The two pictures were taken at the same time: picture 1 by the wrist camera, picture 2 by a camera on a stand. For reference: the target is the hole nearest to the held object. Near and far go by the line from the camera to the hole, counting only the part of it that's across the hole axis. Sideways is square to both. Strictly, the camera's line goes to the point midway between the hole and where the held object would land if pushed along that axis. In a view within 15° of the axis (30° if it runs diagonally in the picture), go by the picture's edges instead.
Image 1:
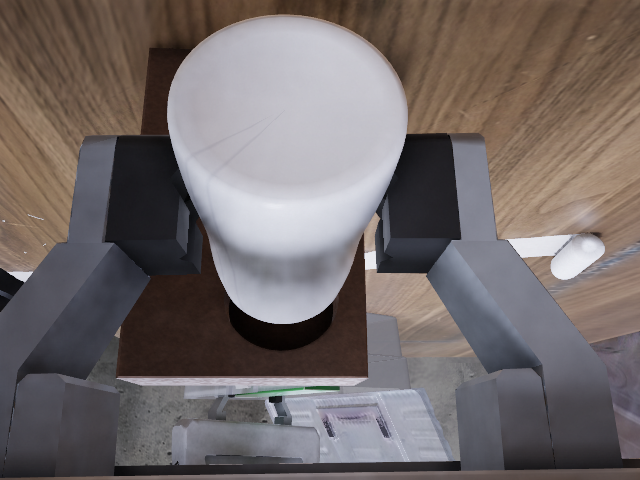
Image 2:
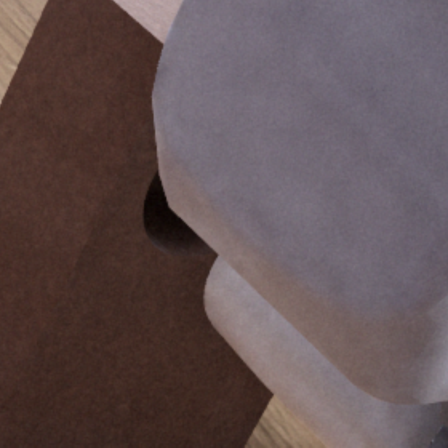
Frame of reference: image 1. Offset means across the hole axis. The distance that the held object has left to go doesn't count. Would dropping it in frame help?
Yes

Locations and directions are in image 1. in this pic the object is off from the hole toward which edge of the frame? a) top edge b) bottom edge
a

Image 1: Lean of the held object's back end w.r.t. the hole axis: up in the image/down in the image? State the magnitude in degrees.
up, 1°

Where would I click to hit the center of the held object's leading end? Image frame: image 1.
(283,269)

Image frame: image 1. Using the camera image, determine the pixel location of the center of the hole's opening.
(281,297)

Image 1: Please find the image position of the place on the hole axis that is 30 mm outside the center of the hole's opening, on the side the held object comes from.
(282,270)

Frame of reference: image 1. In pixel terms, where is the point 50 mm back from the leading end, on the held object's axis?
(285,193)

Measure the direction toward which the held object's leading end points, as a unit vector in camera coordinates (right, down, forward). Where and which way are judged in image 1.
[-0.07, 0.32, 0.95]

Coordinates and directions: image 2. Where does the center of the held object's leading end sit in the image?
(278,262)

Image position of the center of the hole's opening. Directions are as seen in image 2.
(222,183)

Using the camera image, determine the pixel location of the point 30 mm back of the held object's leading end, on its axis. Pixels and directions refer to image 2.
(403,384)

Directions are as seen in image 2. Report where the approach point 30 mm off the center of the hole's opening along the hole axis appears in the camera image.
(338,292)

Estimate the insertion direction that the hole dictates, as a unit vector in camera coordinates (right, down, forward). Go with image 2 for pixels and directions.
[-0.49, -0.51, 0.71]

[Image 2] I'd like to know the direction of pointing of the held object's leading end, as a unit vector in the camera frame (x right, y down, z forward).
[-0.49, -0.52, 0.70]

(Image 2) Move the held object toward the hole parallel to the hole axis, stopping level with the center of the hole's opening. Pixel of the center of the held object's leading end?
(212,200)

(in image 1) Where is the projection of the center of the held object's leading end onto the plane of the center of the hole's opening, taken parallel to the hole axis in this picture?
(282,285)
